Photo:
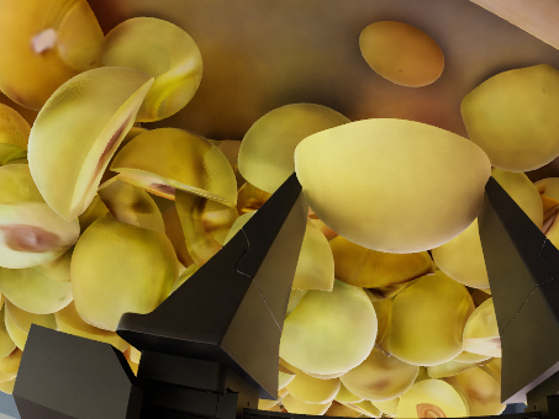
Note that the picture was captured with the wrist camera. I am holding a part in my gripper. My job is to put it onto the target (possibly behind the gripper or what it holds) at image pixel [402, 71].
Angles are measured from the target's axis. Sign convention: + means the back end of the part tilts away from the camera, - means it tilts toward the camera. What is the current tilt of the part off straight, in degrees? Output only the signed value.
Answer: +10.7
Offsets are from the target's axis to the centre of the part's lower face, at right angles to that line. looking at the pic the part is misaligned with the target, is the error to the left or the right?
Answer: to the left
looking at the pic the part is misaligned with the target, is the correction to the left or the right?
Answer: to the right
